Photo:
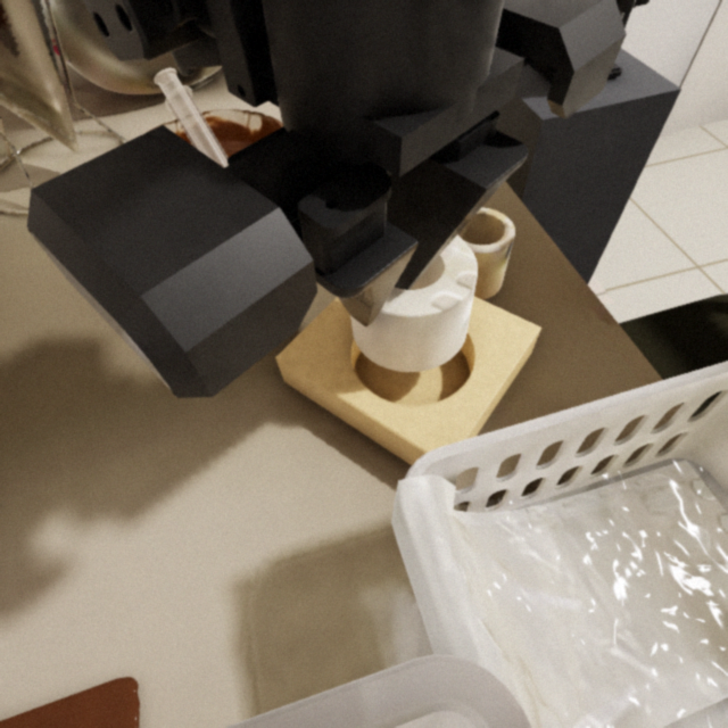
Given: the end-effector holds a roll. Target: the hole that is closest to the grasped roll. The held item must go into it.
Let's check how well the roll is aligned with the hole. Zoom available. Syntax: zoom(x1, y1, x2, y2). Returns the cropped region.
zoom(310, 230, 540, 460)
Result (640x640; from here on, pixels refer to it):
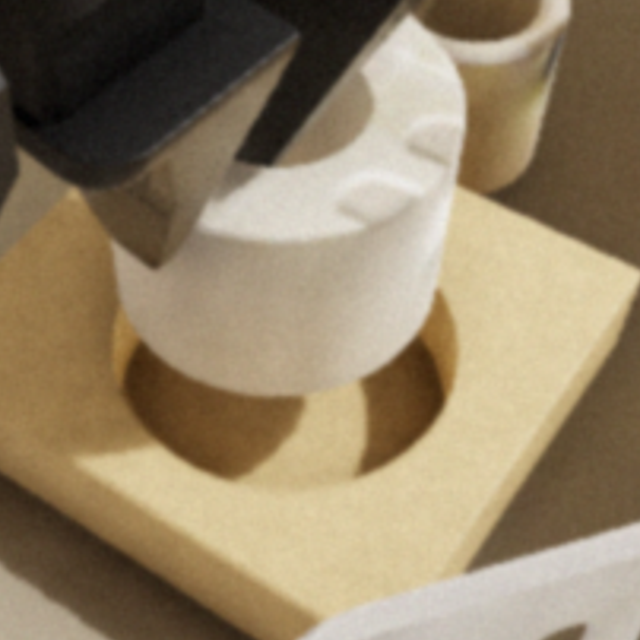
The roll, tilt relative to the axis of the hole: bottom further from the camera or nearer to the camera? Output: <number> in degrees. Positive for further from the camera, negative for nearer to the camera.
-1
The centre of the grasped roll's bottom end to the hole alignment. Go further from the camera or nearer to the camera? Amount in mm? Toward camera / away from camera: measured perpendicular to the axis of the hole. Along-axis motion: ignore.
Nearer, 12.1 mm
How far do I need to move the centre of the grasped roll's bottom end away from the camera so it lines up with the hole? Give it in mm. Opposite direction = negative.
-12.1
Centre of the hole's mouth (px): (283, 339)
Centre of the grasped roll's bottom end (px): (275, 265)
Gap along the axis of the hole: 7.1 mm
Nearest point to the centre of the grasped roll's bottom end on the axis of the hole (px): (284, 317)
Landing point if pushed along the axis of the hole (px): (274, 288)
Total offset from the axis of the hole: 12.3 mm
